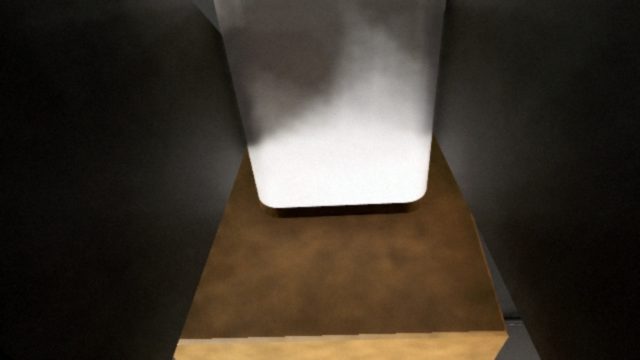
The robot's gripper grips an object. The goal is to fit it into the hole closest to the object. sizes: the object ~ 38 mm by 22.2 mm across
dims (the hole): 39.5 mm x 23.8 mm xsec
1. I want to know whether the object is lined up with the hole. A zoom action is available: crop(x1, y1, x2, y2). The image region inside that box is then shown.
crop(200, 20, 540, 360)
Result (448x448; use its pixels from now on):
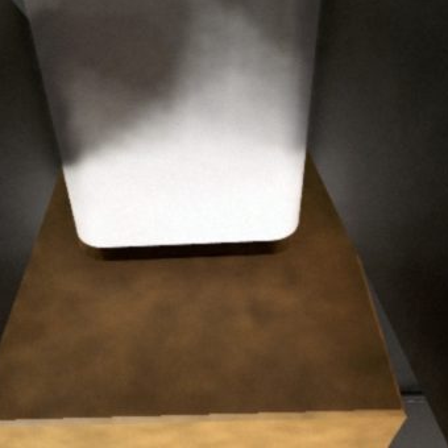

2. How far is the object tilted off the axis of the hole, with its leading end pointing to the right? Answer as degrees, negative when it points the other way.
+0.9

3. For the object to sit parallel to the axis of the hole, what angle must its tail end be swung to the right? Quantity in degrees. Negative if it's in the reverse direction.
+0.9

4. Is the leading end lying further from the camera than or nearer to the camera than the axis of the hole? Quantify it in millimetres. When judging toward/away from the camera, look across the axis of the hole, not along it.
3 mm nearer

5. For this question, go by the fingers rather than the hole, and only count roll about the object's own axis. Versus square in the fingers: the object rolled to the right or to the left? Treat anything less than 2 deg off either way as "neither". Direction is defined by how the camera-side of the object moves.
neither

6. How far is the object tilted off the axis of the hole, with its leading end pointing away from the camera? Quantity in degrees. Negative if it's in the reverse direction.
-7.8

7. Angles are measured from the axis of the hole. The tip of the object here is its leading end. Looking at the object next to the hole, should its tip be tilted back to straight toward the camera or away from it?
Its tip should be tilted back away from the camera.

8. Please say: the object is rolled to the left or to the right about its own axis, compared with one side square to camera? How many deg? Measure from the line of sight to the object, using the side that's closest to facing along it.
1.5 deg left
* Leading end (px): (185, 202)
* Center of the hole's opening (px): (185, 207)
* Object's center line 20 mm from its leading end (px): (179, 104)
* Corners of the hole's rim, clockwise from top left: (87, 169), (282, 160), (302, 253), (76, 262)
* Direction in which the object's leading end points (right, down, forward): [0.08, 0.76, 0.64]
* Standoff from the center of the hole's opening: 4 mm
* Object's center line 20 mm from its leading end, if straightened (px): (182, 113)
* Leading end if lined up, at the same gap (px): (185, 191)
